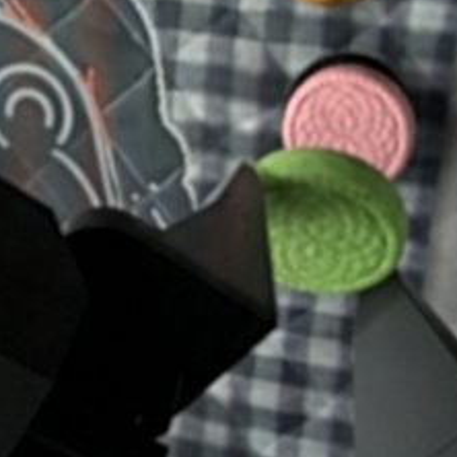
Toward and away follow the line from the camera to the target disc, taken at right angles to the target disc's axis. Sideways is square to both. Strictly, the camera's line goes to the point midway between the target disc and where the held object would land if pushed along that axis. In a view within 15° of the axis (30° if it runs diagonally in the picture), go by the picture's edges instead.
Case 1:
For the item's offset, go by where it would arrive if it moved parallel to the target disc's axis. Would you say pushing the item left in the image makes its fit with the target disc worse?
No
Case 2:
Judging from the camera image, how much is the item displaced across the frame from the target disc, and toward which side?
2.9 mm toward the right
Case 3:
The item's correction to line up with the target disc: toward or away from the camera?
Toward
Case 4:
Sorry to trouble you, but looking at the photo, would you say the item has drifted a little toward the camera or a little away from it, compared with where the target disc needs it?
away
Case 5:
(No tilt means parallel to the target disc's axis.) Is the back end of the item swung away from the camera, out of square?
Yes
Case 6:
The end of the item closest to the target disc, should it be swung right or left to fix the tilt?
It should be swung right.
